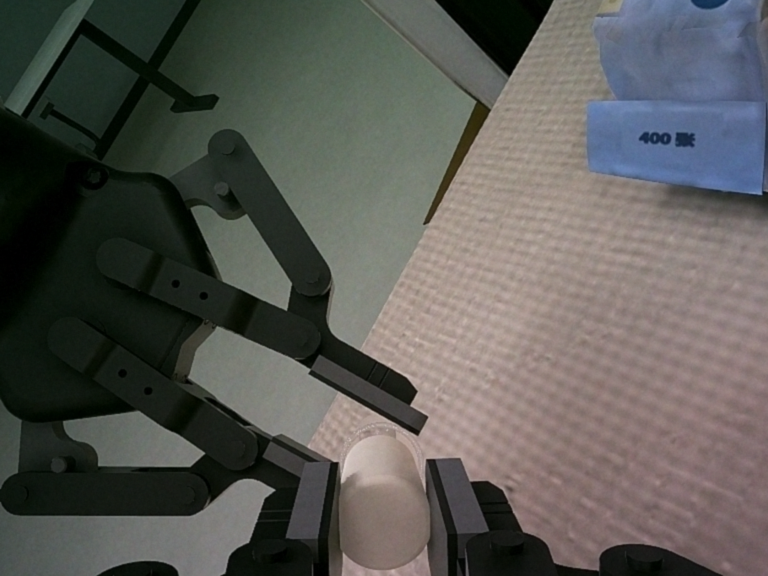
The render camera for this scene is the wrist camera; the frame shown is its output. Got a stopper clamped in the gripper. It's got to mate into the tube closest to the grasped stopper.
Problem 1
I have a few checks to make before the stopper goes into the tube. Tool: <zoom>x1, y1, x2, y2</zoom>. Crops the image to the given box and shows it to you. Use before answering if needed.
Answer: <zoom>320, 406, 490, 576</zoom>
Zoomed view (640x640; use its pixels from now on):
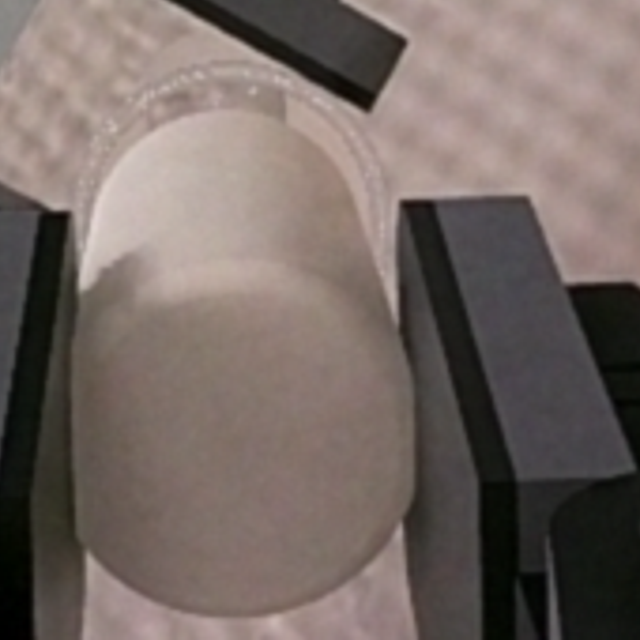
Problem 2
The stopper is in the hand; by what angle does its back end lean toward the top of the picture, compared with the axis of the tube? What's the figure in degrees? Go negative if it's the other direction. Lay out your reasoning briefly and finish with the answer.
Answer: Leading end at (225, 233)
30 mm back along its center line: (236, 450)
If it were straight, that would be at (228, 279)
The difference has a component of 174.1 px toward the bottom of the picture
At about 20.27 px/mm, that's 174.1 / 20.27 = 8.6 mm
Its back end leans asin(8.6 / 30) = 17° that way, so its leading end points toward the top of the picture
So: -17
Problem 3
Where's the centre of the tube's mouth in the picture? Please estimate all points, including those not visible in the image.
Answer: (230, 225)
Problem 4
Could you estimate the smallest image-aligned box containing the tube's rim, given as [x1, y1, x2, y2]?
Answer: [90, 83, 370, 370]
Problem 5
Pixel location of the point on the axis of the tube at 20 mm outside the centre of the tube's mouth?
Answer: (233, 252)
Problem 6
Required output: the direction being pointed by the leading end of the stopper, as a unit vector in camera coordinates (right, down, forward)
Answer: [-0.02, -0.14, 0.99]
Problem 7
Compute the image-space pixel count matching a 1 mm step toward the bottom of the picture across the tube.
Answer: 16.3
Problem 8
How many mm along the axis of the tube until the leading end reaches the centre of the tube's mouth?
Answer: Can't tell exactly when looking along the axis: roughly 1 to 21 mm. A look from the side would settle it.
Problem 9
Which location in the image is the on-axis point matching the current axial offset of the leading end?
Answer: (231, 232)
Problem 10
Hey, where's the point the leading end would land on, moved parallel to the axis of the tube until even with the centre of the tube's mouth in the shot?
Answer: (224, 226)
